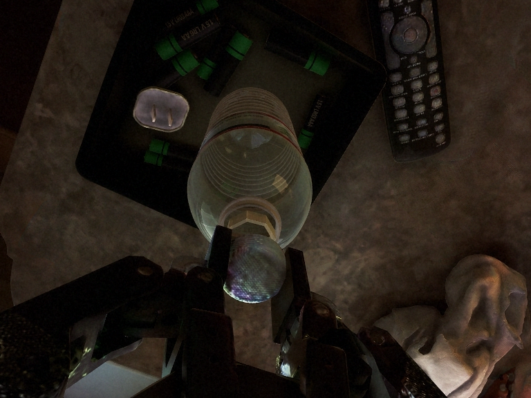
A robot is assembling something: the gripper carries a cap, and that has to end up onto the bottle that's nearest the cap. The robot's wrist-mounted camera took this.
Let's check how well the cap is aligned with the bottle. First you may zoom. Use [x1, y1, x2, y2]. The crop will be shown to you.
[170, 190, 310, 330]
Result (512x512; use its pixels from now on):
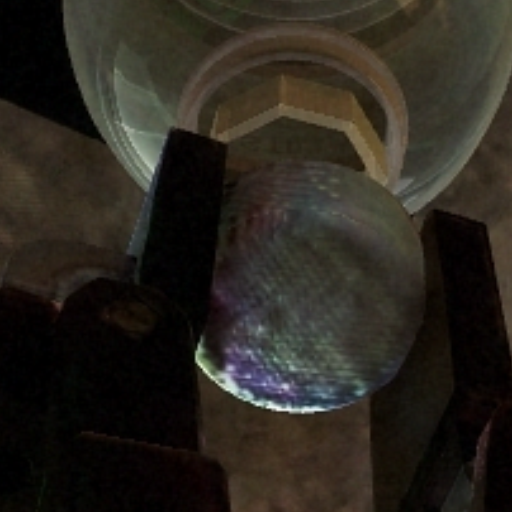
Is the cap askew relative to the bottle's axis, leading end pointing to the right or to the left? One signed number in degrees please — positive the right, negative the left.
+1
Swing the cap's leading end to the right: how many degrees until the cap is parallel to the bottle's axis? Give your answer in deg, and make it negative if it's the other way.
-1
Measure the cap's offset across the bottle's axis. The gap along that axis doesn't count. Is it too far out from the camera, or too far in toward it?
Too far out from the camera, 6.6 mm.
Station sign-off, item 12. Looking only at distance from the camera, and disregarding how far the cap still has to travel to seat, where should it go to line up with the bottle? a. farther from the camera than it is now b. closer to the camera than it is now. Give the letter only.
b
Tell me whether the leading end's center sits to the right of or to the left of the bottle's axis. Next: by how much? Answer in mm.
1.3 mm right
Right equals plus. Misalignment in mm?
1.3 mm
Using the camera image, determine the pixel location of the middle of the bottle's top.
[291, 189]
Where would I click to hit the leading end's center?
[303, 263]
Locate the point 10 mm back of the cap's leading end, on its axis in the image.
[301, 314]
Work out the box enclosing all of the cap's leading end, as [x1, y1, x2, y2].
[183, 158, 423, 361]
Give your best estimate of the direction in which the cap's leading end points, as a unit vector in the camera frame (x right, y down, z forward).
[-0.01, -0.42, 0.91]
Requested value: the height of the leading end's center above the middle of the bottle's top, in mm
5.1
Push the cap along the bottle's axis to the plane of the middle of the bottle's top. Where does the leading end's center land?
[303, 239]
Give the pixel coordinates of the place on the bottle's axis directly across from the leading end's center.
[291, 212]
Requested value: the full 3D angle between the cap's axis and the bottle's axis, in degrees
1
